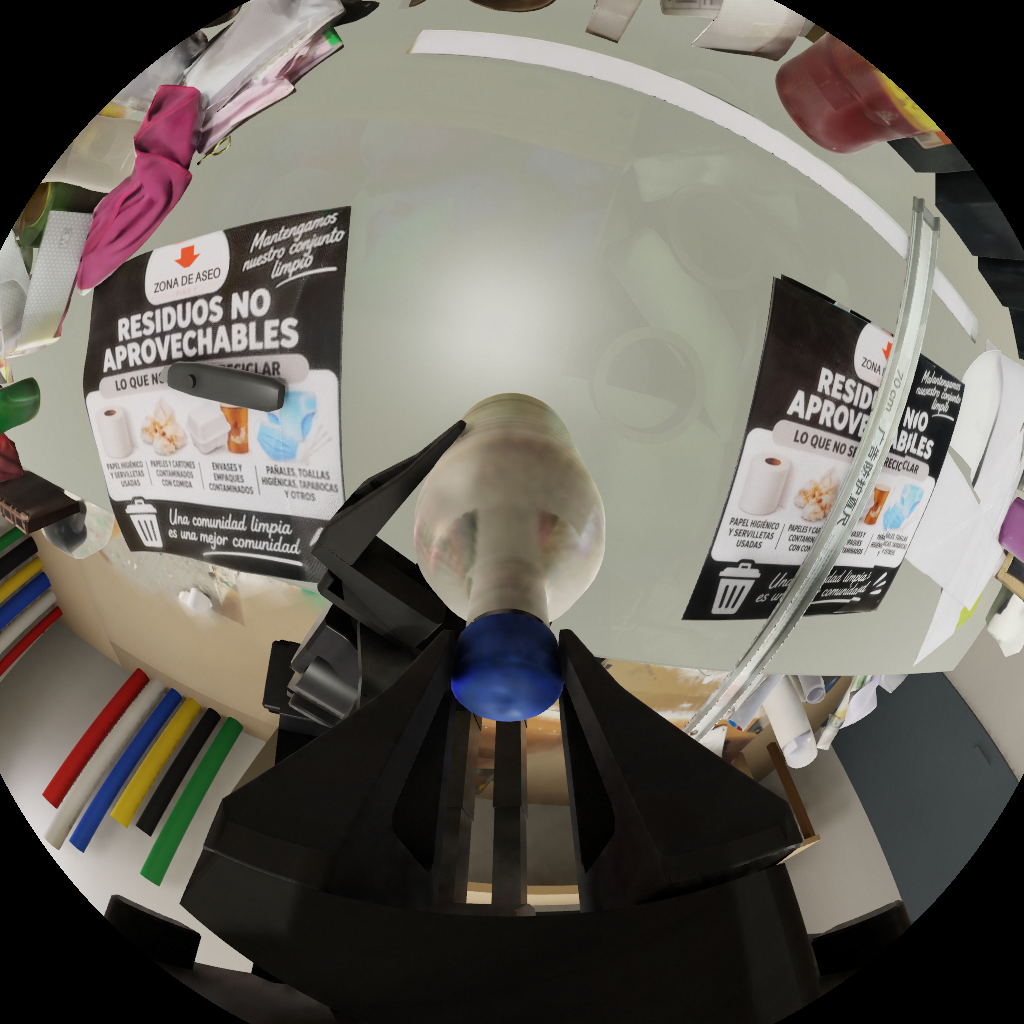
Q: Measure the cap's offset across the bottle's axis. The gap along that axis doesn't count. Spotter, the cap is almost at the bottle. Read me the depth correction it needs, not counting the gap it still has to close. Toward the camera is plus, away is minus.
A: +1.7 mm
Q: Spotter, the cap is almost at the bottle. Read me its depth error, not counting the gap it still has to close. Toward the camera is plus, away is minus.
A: -1.7 mm
